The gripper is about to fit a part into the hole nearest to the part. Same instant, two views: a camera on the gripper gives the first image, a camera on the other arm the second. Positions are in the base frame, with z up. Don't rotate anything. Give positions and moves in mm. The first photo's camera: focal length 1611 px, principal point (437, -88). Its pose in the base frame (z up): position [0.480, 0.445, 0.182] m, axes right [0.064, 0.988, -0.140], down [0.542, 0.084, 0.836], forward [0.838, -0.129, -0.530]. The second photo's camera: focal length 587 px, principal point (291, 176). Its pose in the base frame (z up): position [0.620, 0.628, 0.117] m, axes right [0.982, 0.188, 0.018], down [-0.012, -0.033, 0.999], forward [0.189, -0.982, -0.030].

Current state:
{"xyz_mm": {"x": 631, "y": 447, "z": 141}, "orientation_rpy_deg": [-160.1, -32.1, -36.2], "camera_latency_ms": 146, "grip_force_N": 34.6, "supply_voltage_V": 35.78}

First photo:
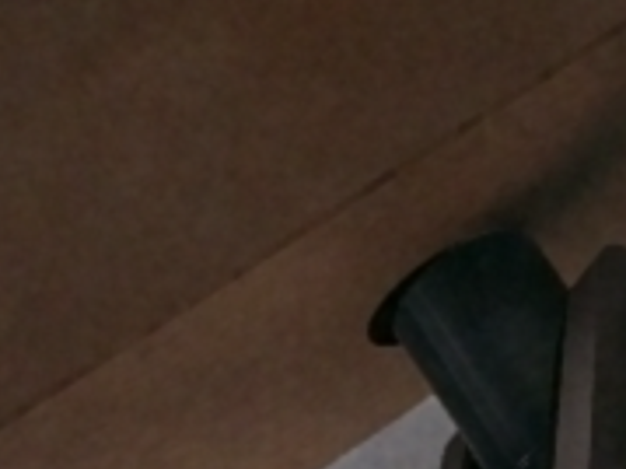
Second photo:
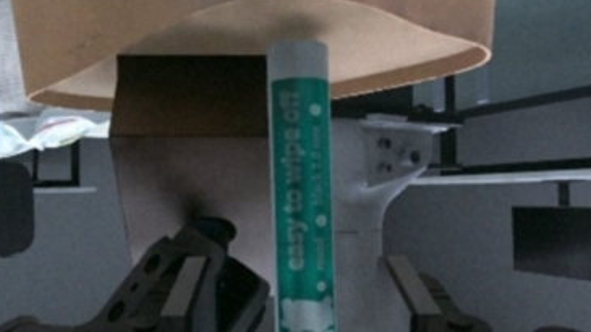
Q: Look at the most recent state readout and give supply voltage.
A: 35.78 V
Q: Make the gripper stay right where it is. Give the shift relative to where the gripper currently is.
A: {"x": 0, "y": 0, "z": 0}
